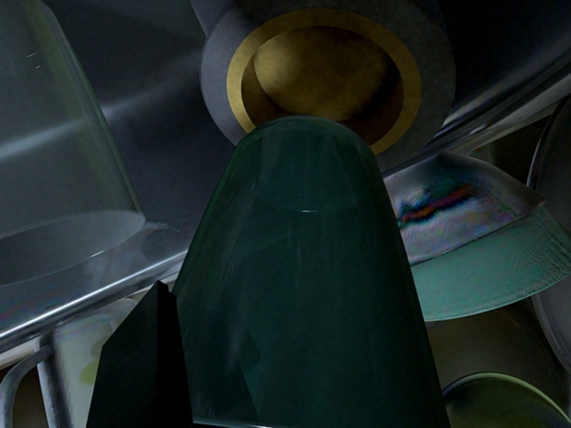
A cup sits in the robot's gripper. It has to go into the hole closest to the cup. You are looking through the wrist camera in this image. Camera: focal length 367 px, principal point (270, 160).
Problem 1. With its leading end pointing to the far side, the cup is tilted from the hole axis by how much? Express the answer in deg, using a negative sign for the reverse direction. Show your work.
If it were straight, the cup would be seen about 48° from end-on
It's seen about 52° from end-on
Its back end leans 52 - 48 = 4° to the far side, so its leading end points to the near side
Answer: -4
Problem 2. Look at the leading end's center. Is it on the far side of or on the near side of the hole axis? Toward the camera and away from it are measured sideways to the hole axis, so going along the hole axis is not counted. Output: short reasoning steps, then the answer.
Leading end at (303, 160), hole at (319, 101)
Gap along the axis ≈ 20.1 mm
Pushed straight in, it lands at (308, 129)
Its miss has a component of 29.2 px to the far side
Scale that way ≈ 1.7 px/mm
Offset = 29.2 / 1.7 = 17.2 mm
Answer: far side
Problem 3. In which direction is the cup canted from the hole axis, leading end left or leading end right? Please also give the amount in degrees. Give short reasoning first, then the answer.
Leading end at (303, 160)
50 mm back along its center line: (295, 273)
If it were straight, that would be at (285, 268)
The difference has a component of 10.7 px right
At about 2.92 px/mm, that's 10.7 / 2.92 = 3.7 mm
Its back end leans asin(3.7 / 50) = 4° that way, so its leading end points left
Answer: 4° left
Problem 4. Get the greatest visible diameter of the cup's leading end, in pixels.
133
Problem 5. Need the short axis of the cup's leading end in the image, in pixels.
83
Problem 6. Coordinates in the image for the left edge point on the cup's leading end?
(238, 154)
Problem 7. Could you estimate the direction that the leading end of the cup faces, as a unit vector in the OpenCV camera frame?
[0.11, -0.78, 0.61]
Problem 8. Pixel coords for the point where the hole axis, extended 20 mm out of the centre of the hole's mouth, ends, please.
(314, 133)
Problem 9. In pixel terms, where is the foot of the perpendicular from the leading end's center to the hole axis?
(314, 133)
